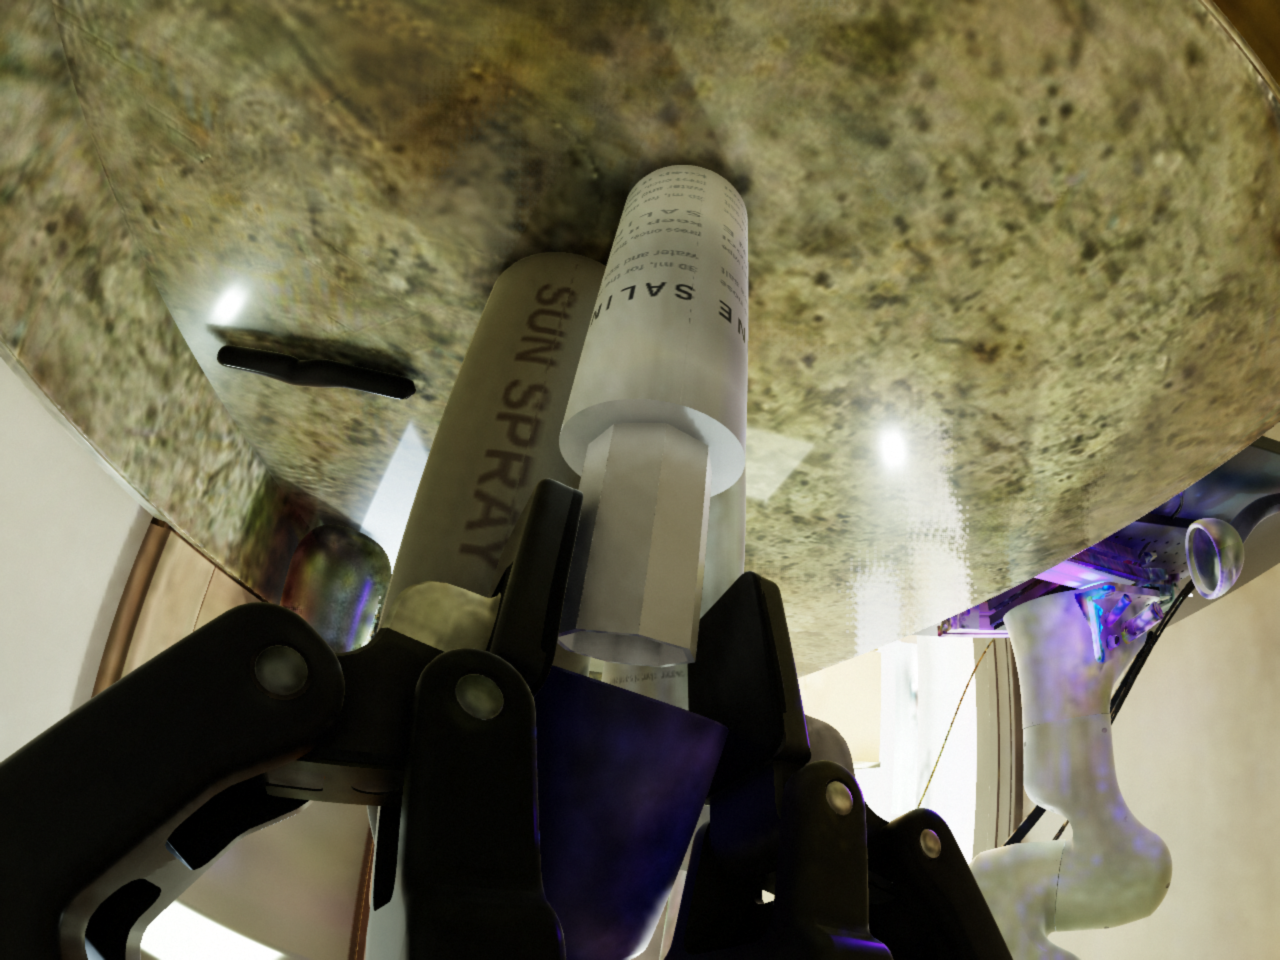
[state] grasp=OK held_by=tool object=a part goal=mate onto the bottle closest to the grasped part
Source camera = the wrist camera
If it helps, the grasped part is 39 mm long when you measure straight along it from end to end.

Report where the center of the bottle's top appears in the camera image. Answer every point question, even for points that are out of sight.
(622, 650)
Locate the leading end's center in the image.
(619, 695)
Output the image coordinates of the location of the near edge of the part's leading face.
(618, 686)
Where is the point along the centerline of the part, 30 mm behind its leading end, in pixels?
(556, 870)
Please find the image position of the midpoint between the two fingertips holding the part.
(643, 563)
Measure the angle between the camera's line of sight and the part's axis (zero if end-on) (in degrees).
87°
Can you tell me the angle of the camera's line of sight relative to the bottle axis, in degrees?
78°
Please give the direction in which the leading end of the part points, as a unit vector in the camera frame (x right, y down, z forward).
[0.31, -0.85, 0.42]
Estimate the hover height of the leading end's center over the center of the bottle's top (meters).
0.0073 m
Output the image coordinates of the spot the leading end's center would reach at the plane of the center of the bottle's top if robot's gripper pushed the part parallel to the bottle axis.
(625, 650)
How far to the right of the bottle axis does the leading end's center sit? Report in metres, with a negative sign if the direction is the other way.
0.0005
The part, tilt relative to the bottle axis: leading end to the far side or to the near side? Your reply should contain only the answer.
Near side
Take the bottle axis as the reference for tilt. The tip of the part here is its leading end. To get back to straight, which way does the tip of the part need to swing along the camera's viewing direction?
Away from the camera
